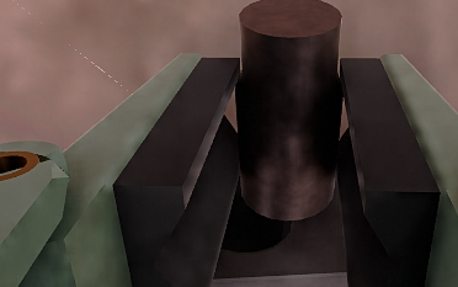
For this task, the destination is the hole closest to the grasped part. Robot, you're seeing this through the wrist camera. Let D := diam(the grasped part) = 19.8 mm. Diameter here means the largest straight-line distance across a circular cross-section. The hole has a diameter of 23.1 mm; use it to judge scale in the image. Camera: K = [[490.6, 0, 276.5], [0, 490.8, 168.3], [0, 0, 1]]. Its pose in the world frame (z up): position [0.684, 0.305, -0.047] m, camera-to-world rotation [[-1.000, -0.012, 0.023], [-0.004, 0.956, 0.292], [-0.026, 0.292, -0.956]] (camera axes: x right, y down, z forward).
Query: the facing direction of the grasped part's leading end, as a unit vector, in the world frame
[0.01, 0.92, -0.39]
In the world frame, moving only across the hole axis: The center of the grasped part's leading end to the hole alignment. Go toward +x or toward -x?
+x
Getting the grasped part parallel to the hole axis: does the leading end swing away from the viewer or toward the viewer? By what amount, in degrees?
Away, 3 degrees
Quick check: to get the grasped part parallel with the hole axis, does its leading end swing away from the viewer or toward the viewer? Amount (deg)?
Away, 3 degrees
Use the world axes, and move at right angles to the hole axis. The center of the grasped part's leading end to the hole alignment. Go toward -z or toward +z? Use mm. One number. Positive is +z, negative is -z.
0
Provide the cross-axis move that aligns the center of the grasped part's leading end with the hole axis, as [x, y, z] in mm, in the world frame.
[9.0, -0.8, -0.2]
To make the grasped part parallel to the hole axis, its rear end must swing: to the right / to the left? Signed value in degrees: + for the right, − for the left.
4
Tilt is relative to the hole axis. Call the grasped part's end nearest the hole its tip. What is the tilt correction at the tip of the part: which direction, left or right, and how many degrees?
Left, 4°
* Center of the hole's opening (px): x=244, y=211
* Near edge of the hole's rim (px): x=239, y=252
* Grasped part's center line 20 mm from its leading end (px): x=288, y=108
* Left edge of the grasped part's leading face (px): x=240, y=186
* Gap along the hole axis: 9 mm
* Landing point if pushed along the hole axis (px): x=284, y=215
